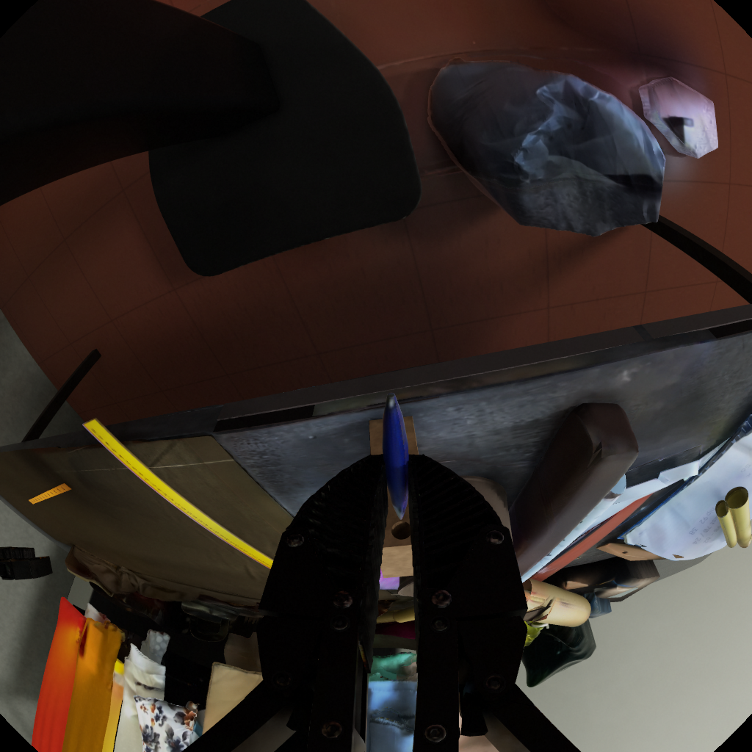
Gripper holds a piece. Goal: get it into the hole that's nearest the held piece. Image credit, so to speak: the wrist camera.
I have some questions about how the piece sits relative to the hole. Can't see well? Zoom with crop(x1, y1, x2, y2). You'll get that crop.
crop(350, 470, 450, 570)
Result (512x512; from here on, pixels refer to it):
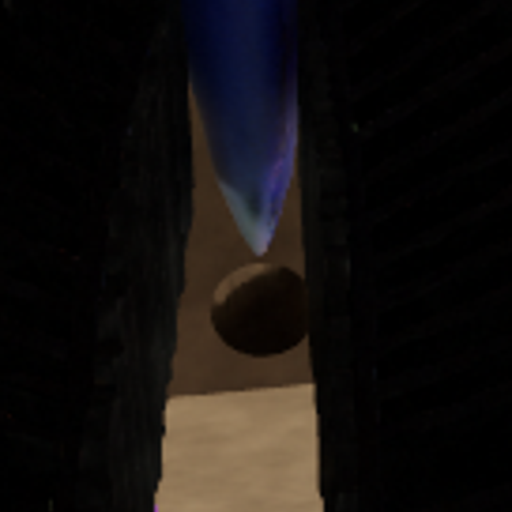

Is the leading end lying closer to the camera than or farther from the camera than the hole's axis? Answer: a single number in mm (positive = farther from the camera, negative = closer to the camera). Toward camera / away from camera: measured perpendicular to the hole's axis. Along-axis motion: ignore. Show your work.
Leading end at (259, 249), hole at (263, 309)
Gap along the axis ≈ 6.4 mm
Pushed straight in, it lands at (261, 276)
Its miss has a component of 32.6 px farther from the camera
Scale that way ≈ 8.98 px/mm
Offset = 32.6 / 8.98 = 3.6 mm
Answer: 3.6

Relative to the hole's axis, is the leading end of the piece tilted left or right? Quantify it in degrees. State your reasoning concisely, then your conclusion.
Leading end at (259, 249)
30 mm back along its center line: (248, 97)
If it were straight, that would be at (245, 91)
The difference has a component of 2.4 px right
At about 12.19 px/mm, that's 2.4 / 12.19 = 0.2 mm
Its back end leans asin(0.2 / 30) = 0° that way
Answer: 0 degrees

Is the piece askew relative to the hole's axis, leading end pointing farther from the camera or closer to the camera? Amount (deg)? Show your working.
If it were straight, the piece would be seen about 26° from end-on
It's seen about 25° from end-on
Its back end leans 26 - 25 = 1° closer to the camera, so its leading end points farther from the camera
Answer: 1 degree farther

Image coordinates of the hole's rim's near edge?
(267, 356)

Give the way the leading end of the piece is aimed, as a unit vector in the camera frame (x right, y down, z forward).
[0.09, 0.75, 0.66]
